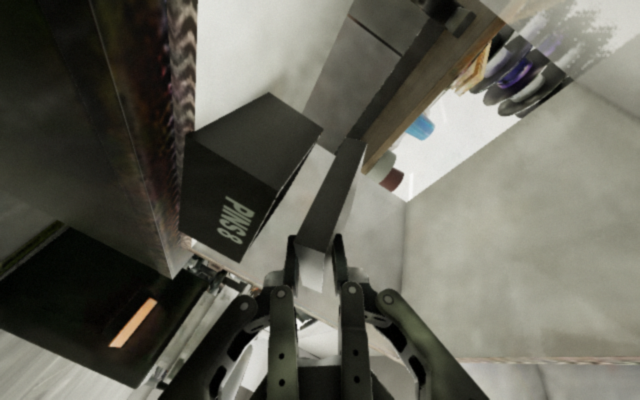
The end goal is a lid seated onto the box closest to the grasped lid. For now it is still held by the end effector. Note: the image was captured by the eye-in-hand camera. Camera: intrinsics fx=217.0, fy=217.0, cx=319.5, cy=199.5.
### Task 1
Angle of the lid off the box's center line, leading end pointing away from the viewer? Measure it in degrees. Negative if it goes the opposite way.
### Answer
20
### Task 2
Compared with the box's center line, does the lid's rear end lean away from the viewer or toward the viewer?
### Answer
Toward
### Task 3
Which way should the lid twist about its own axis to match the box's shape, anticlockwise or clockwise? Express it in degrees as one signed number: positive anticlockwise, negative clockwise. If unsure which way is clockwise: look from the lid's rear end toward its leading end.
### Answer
-16
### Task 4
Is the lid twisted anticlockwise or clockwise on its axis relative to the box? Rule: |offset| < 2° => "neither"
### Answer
Anticlockwise
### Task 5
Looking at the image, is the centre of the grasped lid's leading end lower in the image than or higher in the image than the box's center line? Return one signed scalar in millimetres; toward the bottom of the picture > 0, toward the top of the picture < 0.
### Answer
-1.9
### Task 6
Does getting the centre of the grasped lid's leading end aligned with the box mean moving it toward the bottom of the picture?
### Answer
Yes
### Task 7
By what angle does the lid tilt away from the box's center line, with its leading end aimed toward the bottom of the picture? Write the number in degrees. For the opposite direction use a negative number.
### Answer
12
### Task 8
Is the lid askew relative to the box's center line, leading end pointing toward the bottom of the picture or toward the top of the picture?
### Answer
Down
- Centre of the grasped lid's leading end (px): (322, 216)
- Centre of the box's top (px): (282, 194)
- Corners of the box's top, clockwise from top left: (324, 128), (284, 196), (238, 264), (278, 191)
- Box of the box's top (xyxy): [238, 128, 324, 264]
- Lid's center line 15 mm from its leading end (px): (338, 222)
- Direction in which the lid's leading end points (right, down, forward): [-0.93, -0.30, 0.20]
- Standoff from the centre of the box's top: 39.5 mm
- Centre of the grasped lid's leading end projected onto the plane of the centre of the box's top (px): (283, 192)
